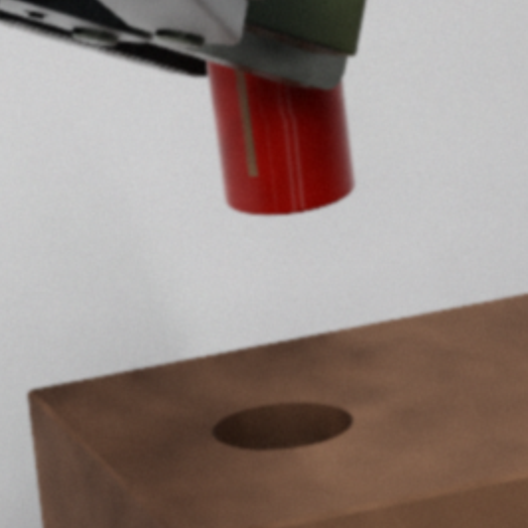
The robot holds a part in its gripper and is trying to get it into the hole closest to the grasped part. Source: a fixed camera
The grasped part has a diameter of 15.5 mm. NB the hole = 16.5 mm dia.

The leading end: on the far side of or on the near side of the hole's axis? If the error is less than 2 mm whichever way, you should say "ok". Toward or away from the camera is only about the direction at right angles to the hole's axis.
far side
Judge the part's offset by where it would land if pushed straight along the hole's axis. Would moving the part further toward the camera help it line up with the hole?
Yes
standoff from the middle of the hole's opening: 25 mm
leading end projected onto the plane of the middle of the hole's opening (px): (309, 396)
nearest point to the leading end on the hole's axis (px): (262, 220)
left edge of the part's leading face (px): (225, 202)
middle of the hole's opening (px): (282, 426)
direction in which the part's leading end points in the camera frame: [0.17, 0.93, 0.33]
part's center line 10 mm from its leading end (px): (279, 113)
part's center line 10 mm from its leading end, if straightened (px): (282, 112)
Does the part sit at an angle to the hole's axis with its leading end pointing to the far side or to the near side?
far side
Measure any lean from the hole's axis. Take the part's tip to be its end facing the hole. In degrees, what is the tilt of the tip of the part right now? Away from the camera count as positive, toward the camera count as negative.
+2.8°
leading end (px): (290, 194)
